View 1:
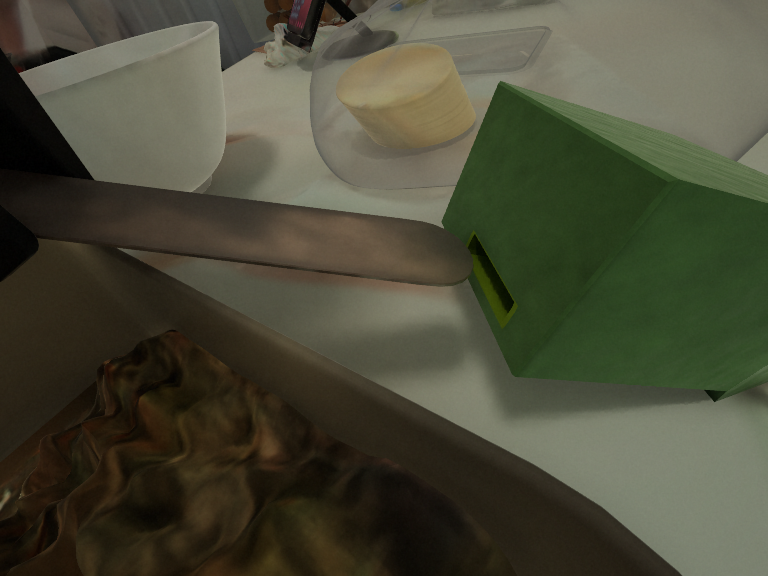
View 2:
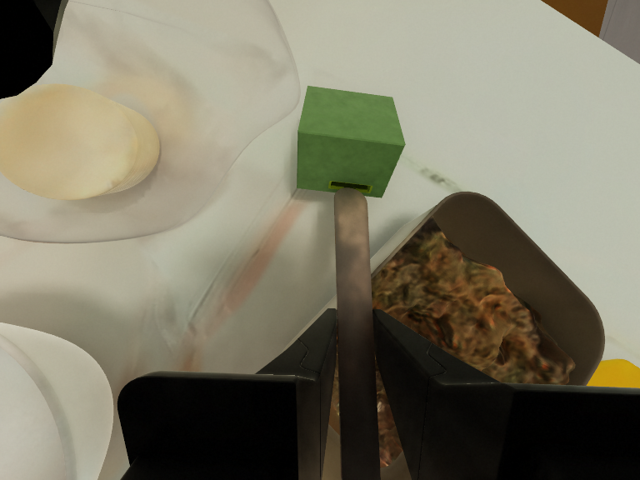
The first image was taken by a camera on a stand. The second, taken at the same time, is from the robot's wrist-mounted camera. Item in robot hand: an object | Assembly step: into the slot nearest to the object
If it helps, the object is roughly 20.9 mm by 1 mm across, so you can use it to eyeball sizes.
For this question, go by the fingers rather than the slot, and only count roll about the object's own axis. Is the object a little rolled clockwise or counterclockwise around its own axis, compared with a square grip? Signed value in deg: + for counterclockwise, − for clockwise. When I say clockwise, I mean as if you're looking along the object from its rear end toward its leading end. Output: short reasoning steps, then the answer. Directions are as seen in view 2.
Across its leading end, its midline runs from (342, 186) to (358, 189)
Square in the fingers, that would run from (341, 188) to (358, 188)
So it's rolled about 13° clockwise
So: -13

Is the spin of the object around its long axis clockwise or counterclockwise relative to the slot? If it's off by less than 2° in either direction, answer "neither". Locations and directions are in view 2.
Clockwise

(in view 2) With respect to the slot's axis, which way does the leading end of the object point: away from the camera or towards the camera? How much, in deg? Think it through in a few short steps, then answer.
Leading end at (350, 188)
50 mm back along its center line: (352, 257)
If it were straight, that would be at (352, 255)
The difference has a component of 1.7 px away from the camera
At about 1.03 px/mm, that's 1.7 / 1.03 = 1.7 mm
Its rear end leans asin(1.7 / 50) = 2° that way, so its leading end points towards the camera
So: Towards, 2°

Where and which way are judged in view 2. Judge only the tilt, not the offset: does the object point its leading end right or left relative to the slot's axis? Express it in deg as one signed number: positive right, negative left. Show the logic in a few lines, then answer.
Leading end at (350, 188)
50 mm back along its center line: (352, 257)
If it were straight, that would be at (352, 255)
The difference has a component of 0.9 px right
At about 1.98 px/mm, that's 0.9 / 1.98 = 0.5 mm
Its rear end leans asin(0.5 / 50) = 1° that way, so its leading end points left
So: -1

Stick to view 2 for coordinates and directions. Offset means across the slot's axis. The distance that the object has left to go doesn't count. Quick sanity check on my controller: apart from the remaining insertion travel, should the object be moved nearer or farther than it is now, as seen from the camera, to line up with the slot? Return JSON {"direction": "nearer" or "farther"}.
{"direction": "farther"}

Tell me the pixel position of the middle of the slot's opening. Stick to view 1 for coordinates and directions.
(486, 274)

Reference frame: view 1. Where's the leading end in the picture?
(470, 256)

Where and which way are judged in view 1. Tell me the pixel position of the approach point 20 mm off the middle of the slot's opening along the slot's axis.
(404, 261)

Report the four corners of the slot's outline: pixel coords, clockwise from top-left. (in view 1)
(474, 233), (514, 303), (500, 324), (465, 252)

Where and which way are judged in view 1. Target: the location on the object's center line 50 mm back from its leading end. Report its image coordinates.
(229, 226)

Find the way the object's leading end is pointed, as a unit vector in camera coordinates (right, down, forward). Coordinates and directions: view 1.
[0.97, 0.09, 0.24]

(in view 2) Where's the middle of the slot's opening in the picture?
(350, 187)

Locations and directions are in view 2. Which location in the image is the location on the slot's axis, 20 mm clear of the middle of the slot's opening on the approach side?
(350, 209)

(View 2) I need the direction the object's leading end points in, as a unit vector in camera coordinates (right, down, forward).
[0.05, -0.83, 0.55]

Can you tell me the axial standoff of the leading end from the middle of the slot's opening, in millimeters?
5.4 mm

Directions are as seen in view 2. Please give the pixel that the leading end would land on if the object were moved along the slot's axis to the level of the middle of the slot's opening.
(350, 182)

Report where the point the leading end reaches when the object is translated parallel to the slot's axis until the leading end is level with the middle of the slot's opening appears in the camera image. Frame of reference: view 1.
(492, 259)

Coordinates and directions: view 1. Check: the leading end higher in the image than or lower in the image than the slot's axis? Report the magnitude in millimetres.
Higher, 3.5 mm

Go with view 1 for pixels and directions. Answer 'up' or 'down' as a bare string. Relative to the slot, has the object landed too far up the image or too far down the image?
up
